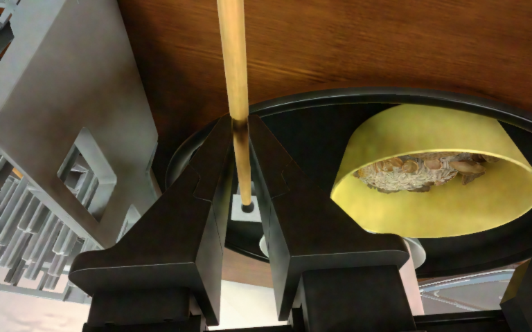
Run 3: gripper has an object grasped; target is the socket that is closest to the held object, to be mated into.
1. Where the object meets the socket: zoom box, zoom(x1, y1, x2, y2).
zoom(200, 150, 300, 250)
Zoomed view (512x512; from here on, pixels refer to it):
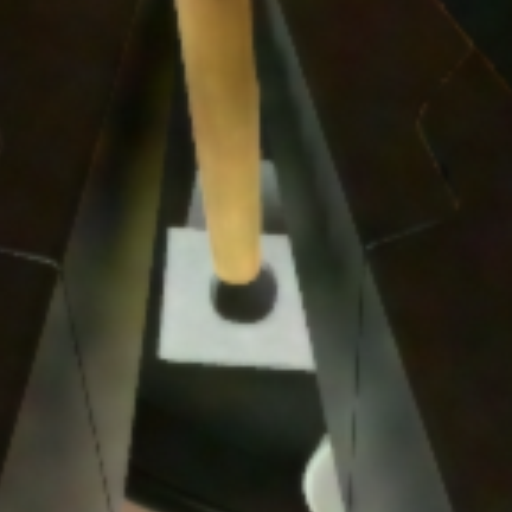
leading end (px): [237, 263]
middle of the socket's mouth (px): [243, 289]
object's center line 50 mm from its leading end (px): [228, 148]
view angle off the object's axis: 16°
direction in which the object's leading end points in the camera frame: [-0.03, 0.36, 0.93]
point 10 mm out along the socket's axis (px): [242, 286]
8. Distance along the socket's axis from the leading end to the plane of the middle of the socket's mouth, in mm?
Can't tell exactly when looking along the axis: about 3 to 32 mm. A side view would settle it.
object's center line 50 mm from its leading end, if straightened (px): [225, 232]
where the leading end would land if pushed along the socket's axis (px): [241, 273]
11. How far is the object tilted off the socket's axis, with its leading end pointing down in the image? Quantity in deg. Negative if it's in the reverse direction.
+12
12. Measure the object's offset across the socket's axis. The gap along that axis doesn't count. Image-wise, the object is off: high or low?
High
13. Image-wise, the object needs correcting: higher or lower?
Lower
